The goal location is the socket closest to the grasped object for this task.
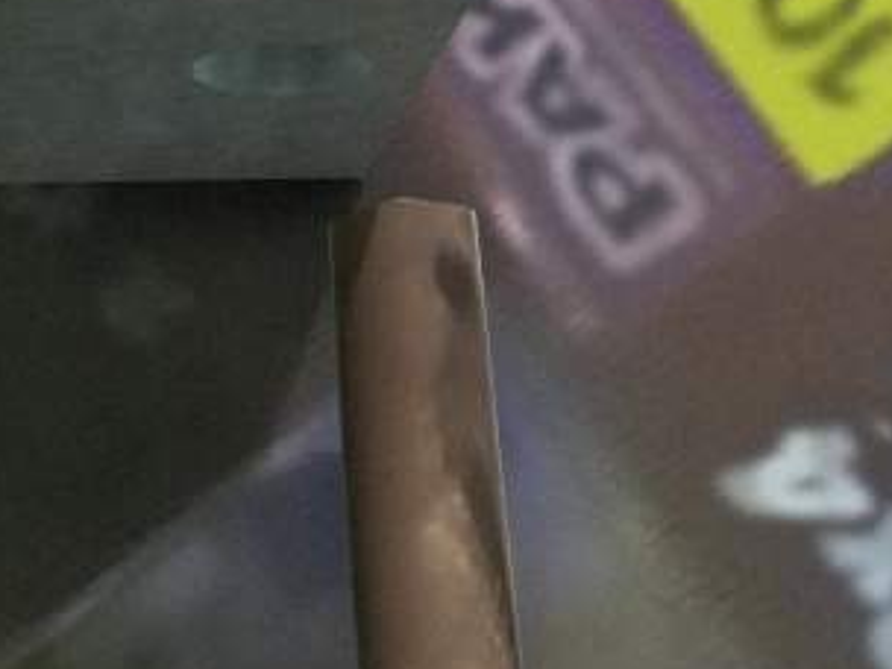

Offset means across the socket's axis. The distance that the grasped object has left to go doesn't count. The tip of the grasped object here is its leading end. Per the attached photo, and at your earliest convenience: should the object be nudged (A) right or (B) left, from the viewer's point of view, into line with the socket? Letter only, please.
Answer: B

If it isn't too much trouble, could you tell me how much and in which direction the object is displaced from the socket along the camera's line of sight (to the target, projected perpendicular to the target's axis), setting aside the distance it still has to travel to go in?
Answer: 13 mm away from the camera

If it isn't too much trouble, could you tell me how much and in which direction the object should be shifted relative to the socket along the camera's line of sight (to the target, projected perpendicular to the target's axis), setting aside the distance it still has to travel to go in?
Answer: 13 mm toward the camera
